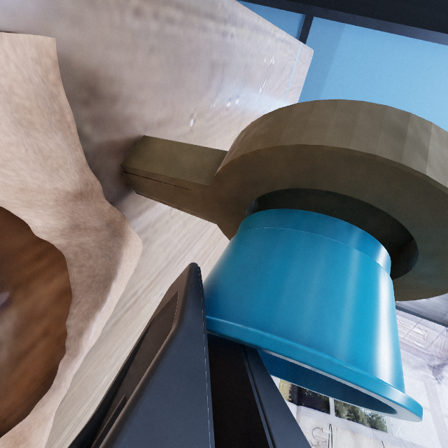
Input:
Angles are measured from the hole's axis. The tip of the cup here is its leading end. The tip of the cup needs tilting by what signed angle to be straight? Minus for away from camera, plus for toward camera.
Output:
-2°
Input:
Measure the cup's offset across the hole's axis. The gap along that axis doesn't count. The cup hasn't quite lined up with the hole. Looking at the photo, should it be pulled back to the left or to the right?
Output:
It should be pulled back to the right.
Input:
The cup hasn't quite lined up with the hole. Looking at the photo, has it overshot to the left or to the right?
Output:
It has overshot to the left.
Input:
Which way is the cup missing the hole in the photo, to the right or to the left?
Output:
It's missing it to the left.
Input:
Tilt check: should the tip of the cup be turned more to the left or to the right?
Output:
right
